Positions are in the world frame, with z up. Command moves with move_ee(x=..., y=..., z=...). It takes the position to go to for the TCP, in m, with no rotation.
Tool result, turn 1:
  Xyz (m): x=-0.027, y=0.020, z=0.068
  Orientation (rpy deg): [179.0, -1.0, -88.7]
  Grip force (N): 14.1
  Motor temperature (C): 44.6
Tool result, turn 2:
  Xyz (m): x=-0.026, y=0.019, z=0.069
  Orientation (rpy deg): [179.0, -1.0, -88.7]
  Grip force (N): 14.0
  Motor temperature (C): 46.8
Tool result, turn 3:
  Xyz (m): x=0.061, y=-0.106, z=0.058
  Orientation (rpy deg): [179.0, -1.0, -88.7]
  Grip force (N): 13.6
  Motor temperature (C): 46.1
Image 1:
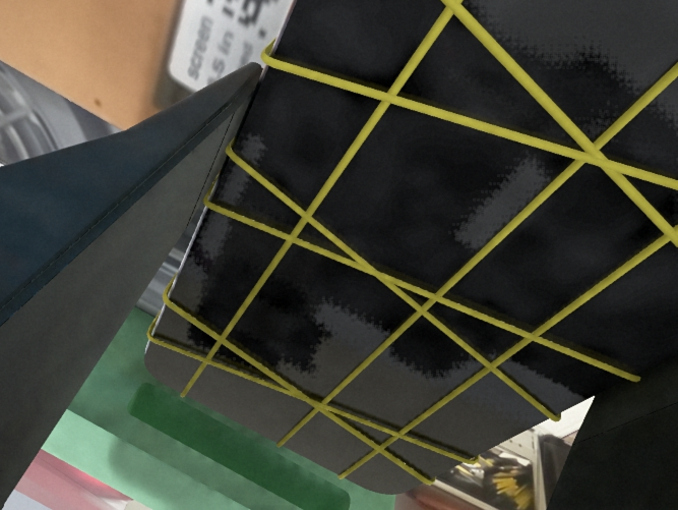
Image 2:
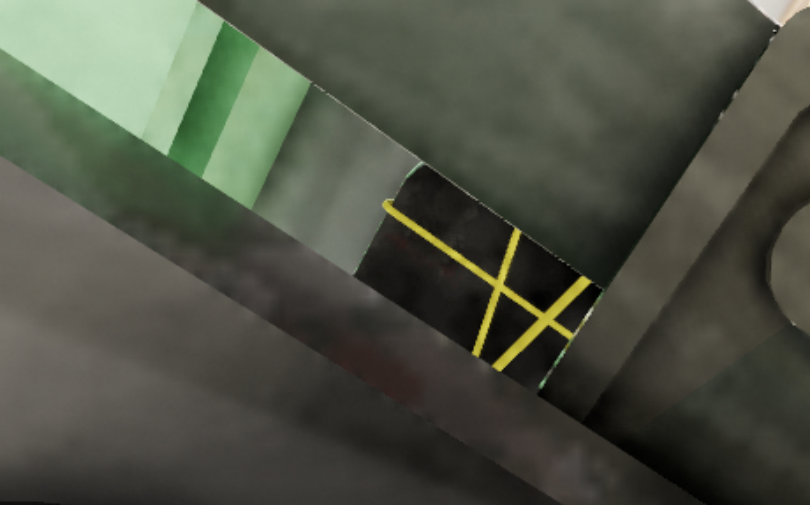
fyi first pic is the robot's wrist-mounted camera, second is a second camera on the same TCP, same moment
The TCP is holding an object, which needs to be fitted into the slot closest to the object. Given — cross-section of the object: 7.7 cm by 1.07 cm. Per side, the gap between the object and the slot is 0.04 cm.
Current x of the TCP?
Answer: 0.061 m

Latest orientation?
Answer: [179.0, -1.0, -88.7]

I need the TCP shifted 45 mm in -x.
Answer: move_ee(x=0.016, y=-0.106, z=0.058)

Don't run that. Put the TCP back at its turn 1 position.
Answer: move_ee(x=-0.027, y=0.020, z=0.068)
